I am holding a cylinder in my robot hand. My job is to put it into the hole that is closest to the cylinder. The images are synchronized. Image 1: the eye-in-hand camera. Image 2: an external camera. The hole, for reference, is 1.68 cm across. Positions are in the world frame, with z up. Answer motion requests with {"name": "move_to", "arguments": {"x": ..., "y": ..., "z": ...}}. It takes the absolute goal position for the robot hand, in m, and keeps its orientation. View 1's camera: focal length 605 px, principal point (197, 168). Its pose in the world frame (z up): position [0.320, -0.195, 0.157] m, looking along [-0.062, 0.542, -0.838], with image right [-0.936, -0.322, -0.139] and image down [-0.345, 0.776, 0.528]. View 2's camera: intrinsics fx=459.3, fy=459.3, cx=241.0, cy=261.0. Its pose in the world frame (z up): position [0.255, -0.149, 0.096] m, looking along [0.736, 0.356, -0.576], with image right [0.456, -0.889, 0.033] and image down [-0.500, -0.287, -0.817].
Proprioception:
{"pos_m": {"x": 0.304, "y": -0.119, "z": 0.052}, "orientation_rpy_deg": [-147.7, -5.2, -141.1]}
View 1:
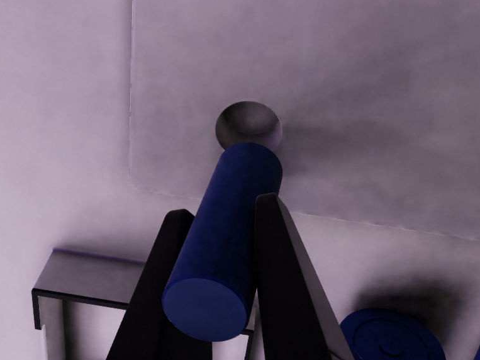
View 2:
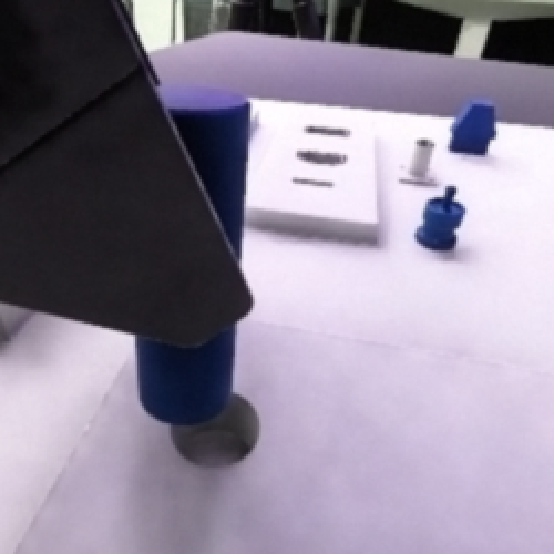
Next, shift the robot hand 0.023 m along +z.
{"name": "move_to", "arguments": {"x": 0.304, "y": -0.119, "z": 0.075}}
